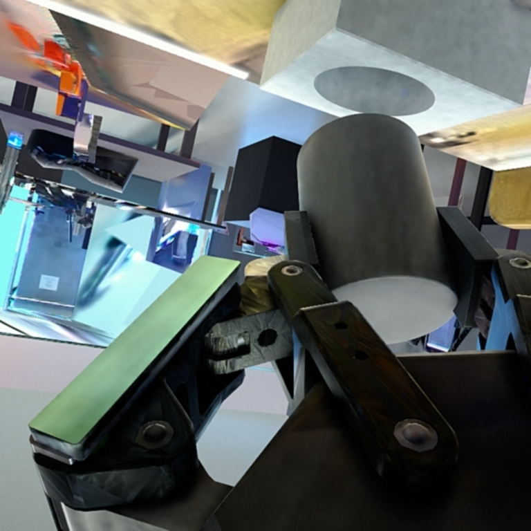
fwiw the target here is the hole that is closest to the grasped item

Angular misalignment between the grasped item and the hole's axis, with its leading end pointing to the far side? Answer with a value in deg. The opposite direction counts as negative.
31
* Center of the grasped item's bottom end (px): (357, 160)
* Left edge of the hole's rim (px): (313, 84)

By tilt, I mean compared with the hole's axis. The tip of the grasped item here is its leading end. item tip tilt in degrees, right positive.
-15

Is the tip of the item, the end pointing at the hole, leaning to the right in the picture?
No
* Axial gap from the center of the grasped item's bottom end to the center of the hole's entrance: 26 mm
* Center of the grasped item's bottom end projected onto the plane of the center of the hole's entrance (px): (373, 88)

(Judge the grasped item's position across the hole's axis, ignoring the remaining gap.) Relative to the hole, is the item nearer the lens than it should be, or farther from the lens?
Nearer
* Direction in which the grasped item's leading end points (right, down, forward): [-0.01, -0.84, 0.54]
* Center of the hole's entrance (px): (372, 93)
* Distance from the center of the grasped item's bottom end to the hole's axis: 5 mm
